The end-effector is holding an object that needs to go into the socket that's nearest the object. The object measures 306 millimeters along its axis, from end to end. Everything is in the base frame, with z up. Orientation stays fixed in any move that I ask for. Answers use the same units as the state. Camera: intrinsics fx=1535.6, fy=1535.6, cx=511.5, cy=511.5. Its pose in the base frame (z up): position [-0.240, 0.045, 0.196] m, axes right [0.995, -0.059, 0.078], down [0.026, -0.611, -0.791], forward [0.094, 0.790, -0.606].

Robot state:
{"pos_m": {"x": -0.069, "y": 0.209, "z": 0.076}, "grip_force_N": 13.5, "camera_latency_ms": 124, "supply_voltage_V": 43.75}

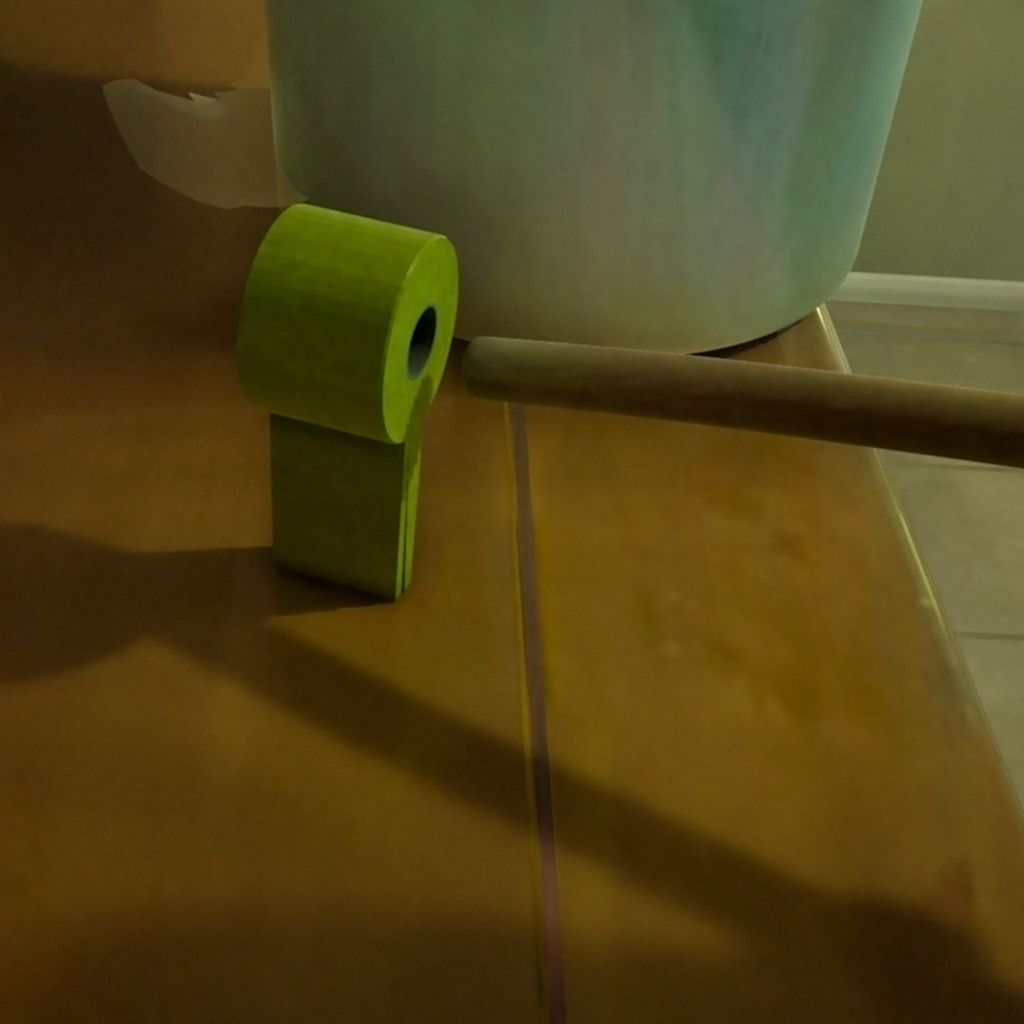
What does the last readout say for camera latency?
124 ms
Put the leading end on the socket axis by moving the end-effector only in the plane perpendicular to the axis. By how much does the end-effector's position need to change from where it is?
{"x": -0.002, "y": -0.006, "z": 0.007}
